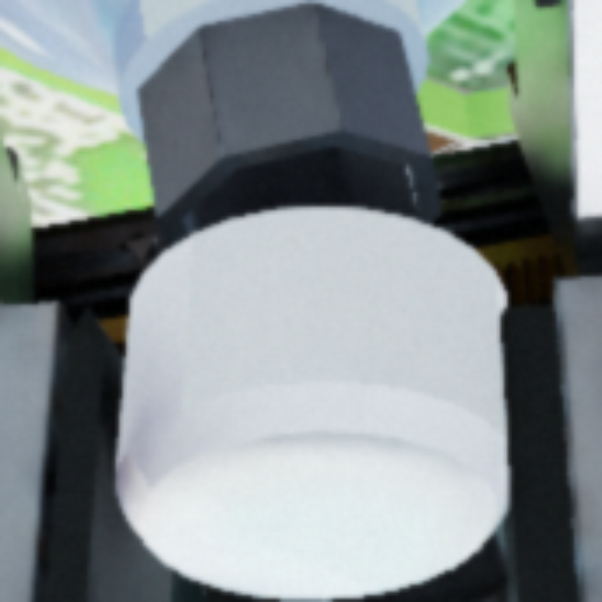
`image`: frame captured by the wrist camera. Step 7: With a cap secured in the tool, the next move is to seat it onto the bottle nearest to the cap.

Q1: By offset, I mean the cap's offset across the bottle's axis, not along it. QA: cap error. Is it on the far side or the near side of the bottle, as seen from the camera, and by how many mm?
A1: Far side, 3.3 mm

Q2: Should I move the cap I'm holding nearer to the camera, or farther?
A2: I should move it nearer.

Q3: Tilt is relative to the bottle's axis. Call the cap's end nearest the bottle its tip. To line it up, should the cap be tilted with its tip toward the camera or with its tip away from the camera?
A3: Tilt it 5.5° with its tip toward the camera.

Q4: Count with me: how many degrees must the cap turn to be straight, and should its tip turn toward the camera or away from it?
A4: 5.5 degrees, toward the camera.

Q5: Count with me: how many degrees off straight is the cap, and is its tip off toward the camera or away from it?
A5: 5.5 degrees, away from the camera.

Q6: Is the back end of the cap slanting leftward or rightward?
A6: It slants leftward.

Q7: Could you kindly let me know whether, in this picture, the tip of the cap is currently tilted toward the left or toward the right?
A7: The tip is tilted toward the right.
